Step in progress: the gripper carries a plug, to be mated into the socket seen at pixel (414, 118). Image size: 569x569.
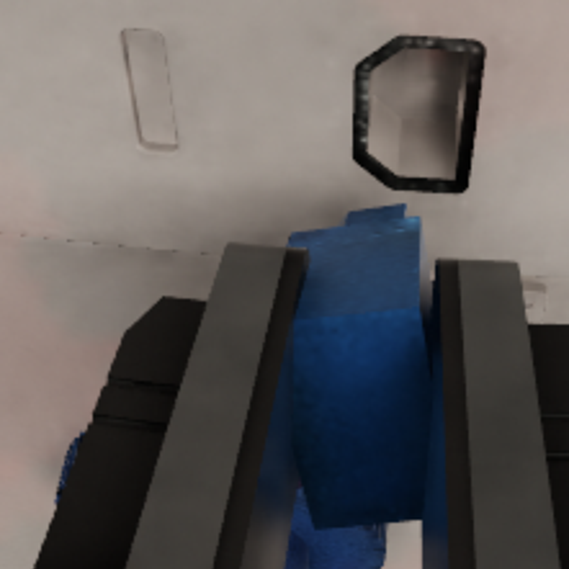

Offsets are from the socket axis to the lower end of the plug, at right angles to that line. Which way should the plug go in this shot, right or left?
It should go right.
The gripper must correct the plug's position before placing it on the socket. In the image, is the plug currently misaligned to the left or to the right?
To the left
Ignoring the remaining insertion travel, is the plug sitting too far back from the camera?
Yes.
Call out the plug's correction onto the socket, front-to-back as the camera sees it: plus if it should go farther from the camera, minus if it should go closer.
-12.9 mm
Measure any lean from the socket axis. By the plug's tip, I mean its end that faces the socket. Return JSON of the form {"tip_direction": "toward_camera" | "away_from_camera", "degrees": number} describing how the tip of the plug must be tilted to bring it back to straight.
{"tip_direction": "toward_camera", "degrees": 25}
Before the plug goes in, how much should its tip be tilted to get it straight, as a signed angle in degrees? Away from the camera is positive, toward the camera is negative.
-25°
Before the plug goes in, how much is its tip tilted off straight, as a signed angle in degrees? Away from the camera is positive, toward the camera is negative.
+25°
